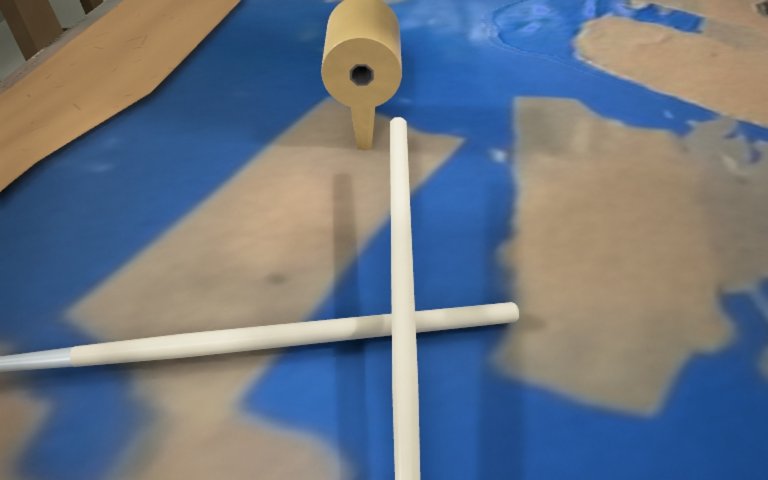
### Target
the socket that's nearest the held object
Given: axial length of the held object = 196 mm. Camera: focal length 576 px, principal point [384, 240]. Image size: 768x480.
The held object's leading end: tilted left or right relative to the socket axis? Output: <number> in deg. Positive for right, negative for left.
0

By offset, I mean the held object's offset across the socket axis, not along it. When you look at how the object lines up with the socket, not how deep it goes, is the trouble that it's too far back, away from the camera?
Yes

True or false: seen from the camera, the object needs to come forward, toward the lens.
True

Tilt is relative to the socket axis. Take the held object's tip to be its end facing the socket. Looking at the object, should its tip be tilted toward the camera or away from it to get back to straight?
away

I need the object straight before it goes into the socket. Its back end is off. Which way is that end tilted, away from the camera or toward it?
Away from the camera.
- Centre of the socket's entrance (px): [361, 75]
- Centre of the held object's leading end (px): [398, 122]
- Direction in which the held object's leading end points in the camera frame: [0.00, -0.79, 0.61]
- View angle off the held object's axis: 41°
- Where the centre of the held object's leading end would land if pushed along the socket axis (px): [397, 94]
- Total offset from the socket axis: 17 mm
